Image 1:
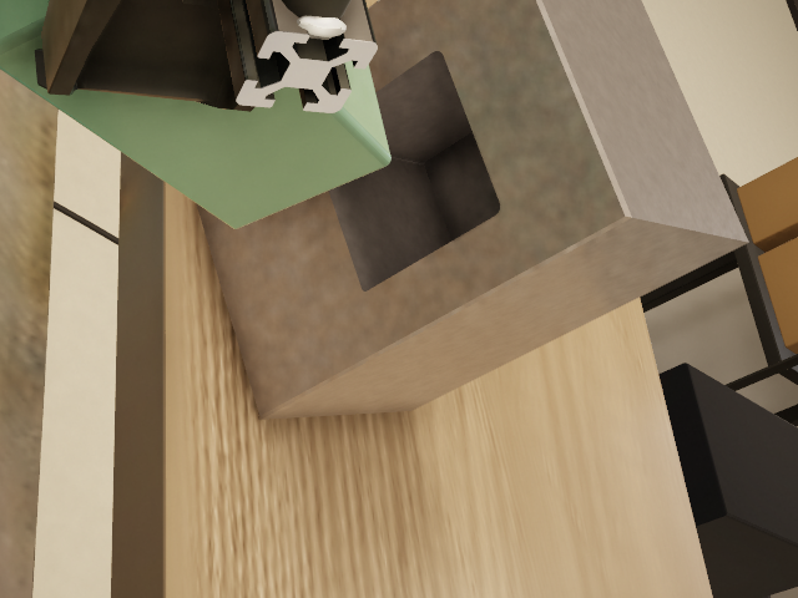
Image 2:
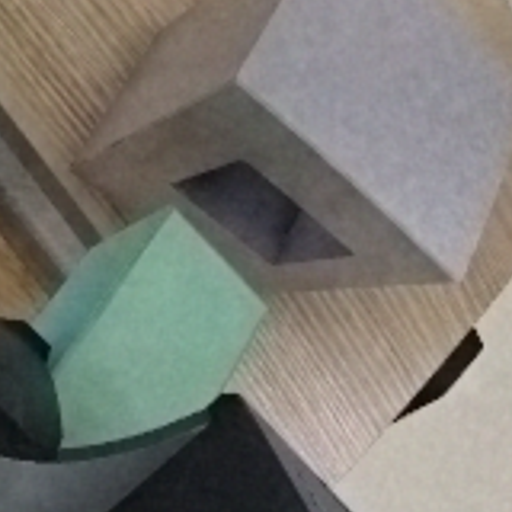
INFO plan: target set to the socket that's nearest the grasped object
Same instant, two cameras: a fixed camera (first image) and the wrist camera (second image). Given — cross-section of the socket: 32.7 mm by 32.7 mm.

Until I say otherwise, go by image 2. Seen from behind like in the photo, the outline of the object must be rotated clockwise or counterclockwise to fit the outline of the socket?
counterclockwise
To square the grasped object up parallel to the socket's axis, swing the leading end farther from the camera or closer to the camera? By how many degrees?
Closer, 19.4°
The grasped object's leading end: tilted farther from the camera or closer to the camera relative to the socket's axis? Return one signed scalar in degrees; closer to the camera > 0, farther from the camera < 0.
-19.4
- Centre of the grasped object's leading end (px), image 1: [298, 123]
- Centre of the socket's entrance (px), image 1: [400, 172]
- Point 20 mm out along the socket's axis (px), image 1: [328, 157]
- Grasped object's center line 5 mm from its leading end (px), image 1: [284, 110]
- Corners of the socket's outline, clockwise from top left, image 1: [310, 138], [440, 46], [502, 211], [363, 293]
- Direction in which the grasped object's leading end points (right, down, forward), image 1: [0.40, 0.31, 0.86]
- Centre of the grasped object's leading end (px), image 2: [179, 274]
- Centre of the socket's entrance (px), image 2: [259, 217]
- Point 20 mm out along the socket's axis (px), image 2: [216, 294]
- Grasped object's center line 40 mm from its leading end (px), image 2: [82, 421]
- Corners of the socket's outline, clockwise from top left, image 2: [169, 184], [242, 158], [356, 255], [272, 265]
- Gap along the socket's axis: 20.3 mm
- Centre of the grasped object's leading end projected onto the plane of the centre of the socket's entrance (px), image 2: [223, 197]
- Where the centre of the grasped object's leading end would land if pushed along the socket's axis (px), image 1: [373, 141]
